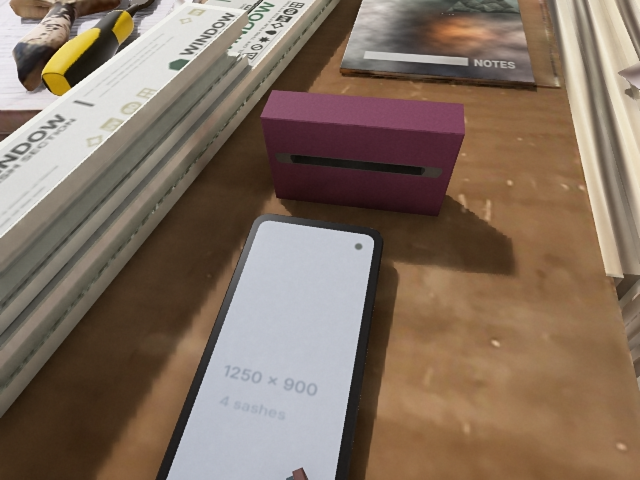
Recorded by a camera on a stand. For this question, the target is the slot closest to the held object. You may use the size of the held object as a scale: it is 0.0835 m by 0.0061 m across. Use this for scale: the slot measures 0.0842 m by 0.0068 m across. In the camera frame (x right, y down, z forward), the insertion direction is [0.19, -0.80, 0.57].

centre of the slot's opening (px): (355, 164)
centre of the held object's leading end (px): (319, 222)
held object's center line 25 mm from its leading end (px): (310, 255)
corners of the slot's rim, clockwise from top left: (289, 154), (425, 167), (423, 175), (291, 162)
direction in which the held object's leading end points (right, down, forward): [0.21, -0.83, 0.51]
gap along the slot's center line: 30.2 mm
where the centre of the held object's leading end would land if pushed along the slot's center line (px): (327, 187)
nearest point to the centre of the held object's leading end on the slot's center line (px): (348, 200)

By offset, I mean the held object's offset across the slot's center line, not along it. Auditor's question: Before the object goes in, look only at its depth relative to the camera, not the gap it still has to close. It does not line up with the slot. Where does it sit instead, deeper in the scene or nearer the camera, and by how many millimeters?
Deeper in the scene, 25.8 mm

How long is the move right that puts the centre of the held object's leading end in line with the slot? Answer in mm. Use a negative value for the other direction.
+14.6

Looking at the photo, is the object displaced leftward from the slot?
Yes

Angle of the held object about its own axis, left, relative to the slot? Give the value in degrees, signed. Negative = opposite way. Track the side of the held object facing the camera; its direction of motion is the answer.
0

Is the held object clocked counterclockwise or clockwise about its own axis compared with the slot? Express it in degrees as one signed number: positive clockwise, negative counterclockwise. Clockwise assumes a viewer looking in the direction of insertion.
0

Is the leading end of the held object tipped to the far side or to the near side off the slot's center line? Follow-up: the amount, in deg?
near side, 4°

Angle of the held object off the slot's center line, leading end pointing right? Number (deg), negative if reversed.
+1
